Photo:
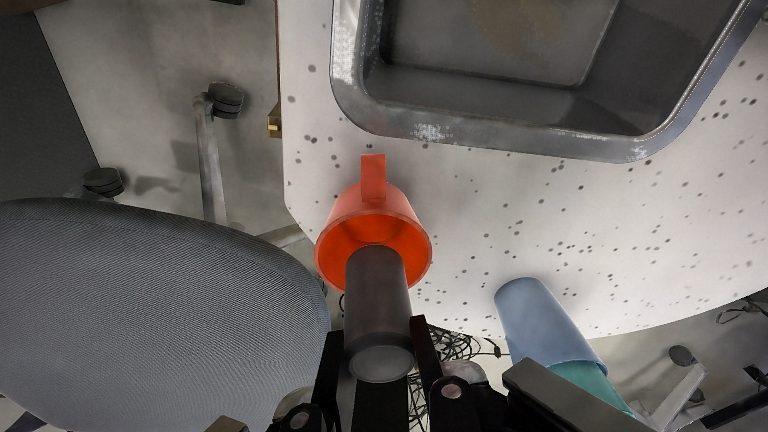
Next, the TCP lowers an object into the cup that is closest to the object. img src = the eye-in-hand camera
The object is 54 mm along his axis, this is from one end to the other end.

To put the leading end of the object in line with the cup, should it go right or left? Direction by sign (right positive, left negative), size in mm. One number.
-0.3
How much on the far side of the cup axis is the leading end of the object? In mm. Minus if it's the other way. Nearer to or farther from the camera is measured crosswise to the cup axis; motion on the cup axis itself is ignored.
0.1
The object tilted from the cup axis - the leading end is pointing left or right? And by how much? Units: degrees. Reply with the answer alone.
Left, 1°
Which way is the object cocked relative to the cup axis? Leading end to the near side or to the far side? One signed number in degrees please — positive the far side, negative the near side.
1
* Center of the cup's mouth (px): (373, 259)
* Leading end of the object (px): (374, 262)
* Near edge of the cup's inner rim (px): (371, 214)
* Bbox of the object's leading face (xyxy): [348, 242, 399, 280]
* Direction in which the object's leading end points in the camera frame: [-0.07, -0.56, 0.83]
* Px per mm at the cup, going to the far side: 1.5
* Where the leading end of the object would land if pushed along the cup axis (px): (374, 259)
